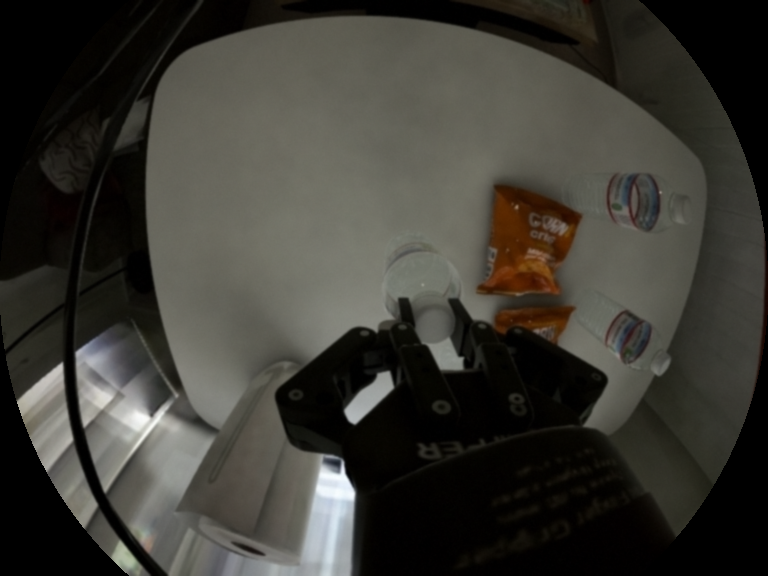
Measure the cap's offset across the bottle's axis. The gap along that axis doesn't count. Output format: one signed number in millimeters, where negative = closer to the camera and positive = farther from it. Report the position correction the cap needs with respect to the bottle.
2.0
